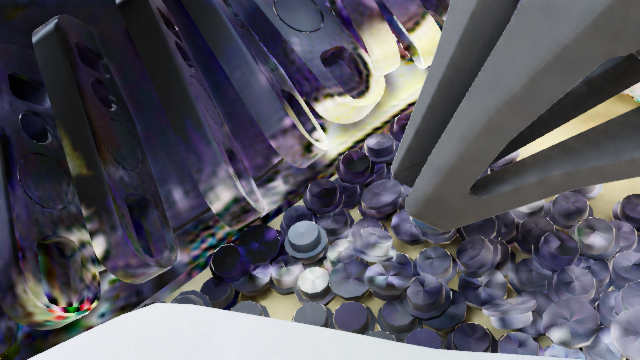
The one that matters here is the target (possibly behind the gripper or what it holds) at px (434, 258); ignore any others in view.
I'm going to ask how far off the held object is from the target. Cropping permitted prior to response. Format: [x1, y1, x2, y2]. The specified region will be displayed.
[390, 180, 510, 300]
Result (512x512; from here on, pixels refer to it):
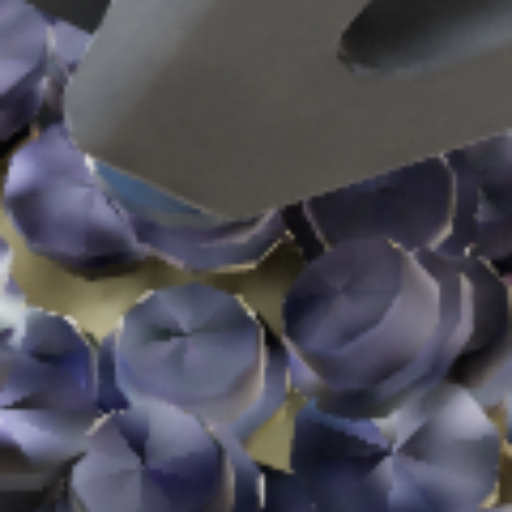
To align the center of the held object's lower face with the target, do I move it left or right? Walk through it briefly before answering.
Lower end at (193, 145), target at (187, 335)
Gap along the axis ≈ 18.4 mm
Pushed straight on, it lands at (210, 328)
Its miss has a component of 23.1 px right
Scale that way ≈ 15.42 px/mm
Offset = 23.1 / 15.42 = 1.5 mm
Answer: Left
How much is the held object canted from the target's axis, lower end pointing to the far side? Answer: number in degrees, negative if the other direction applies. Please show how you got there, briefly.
If it were straight, the held object would be seen about 41° from end-on
It's seen about 41° from end-on
Its upper end leans 41 - 41 = 0°
Answer: 0
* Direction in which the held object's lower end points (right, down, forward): [0.15, 0.70, 0.70]
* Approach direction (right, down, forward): [0.19, 0.69, 0.70]
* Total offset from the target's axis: 1.6 mm
